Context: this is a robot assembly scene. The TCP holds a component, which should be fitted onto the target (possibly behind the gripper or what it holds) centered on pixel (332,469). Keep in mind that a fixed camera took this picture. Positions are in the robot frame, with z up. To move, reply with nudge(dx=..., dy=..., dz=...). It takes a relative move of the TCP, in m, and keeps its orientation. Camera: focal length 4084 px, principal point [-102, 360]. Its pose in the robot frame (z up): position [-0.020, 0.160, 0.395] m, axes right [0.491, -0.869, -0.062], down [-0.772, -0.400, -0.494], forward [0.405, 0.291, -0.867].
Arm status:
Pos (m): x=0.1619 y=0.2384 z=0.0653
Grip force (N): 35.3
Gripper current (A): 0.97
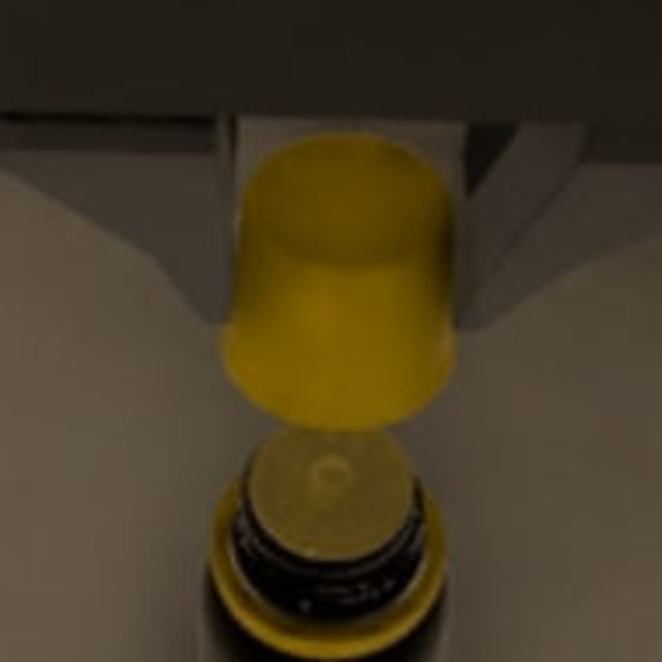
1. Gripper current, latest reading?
0.97 A
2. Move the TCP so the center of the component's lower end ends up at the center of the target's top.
nudge(dx=-0.0067, dy=-0.0032, dz=-0.0106)
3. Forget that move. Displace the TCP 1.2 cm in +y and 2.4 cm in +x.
nudge(dx=0.0240, dy=0.0120, dz=0.0000)
